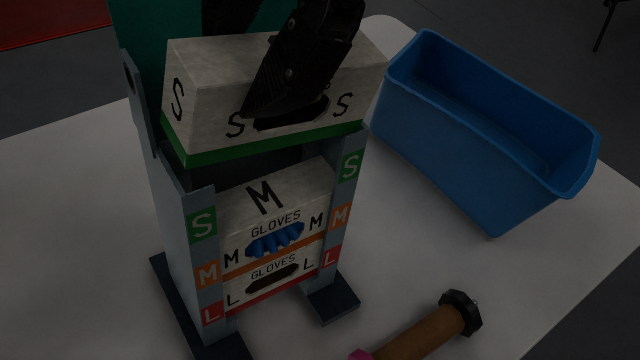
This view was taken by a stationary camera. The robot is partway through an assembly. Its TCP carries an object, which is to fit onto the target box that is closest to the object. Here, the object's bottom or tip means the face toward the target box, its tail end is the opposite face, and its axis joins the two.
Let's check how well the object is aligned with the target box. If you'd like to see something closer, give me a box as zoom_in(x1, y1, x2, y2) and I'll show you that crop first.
zoom_in(110, 0, 440, 330)
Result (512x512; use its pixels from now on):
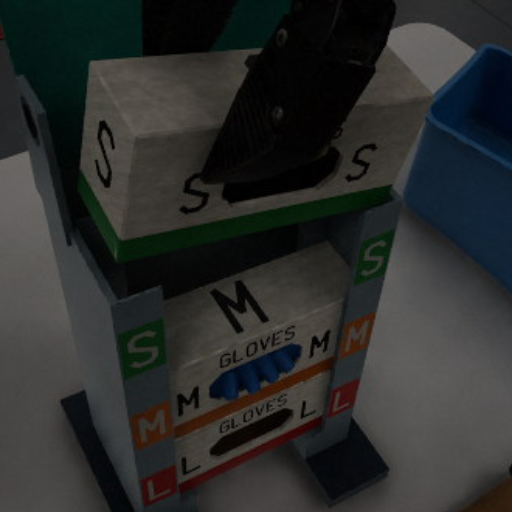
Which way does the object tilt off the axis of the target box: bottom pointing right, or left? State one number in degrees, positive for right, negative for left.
-11
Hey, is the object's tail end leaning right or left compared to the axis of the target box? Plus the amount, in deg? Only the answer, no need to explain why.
11 deg right
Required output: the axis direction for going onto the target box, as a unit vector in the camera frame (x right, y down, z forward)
[-0.10, 0.66, 0.74]
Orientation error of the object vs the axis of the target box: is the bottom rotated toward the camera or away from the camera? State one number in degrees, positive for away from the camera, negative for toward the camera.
0
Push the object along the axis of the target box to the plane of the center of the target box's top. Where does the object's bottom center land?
(239, 305)
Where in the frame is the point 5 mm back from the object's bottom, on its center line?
(245, 190)
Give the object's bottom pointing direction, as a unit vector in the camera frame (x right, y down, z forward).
[-0.29, 0.65, 0.70]
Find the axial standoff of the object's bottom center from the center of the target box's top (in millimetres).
77
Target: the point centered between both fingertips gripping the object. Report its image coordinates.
(182, 153)
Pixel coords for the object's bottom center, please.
(242, 198)
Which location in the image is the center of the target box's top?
(239, 306)
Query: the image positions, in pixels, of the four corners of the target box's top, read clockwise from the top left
(96, 324), (327, 238), (370, 289), (130, 389)
